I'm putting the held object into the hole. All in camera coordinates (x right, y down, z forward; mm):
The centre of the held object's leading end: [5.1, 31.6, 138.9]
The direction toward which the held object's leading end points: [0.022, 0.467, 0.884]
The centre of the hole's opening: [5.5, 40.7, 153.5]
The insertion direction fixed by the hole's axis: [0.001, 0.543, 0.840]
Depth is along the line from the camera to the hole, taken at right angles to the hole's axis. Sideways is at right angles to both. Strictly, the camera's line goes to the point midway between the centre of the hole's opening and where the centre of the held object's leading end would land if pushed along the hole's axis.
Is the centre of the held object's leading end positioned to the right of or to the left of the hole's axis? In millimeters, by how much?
Left, 0.4 mm
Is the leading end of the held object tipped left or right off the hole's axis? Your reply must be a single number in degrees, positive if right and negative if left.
1
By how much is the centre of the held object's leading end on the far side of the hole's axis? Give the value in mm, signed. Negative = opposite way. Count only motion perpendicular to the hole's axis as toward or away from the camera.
-0.4
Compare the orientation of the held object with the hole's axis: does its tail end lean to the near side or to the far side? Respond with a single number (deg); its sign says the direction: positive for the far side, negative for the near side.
-5
